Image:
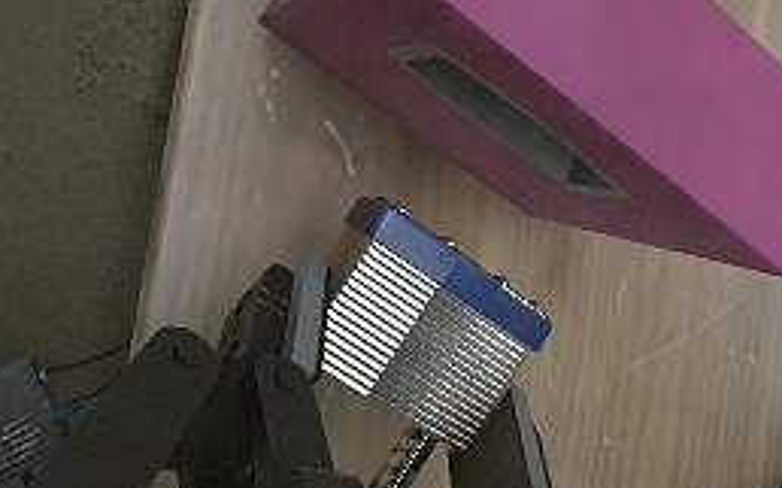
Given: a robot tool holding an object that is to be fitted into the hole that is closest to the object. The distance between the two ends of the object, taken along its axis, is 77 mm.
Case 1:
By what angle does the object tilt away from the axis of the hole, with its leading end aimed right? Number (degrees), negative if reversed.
2
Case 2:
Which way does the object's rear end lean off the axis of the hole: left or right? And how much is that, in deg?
Left, 2°
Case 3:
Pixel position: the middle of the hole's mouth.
(509, 125)
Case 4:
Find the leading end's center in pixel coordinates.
(463, 250)
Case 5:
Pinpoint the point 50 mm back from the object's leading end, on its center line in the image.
(341, 437)
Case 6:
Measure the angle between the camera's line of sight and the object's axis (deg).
86°
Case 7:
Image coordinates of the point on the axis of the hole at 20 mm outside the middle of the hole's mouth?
(467, 195)
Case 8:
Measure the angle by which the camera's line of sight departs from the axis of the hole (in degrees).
76°
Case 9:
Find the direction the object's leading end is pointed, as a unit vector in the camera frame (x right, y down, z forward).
[0.55, -0.82, 0.16]
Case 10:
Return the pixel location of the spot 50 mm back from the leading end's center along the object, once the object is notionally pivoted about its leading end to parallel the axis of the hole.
(347, 442)
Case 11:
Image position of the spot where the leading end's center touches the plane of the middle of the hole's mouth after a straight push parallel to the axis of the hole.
(531, 138)
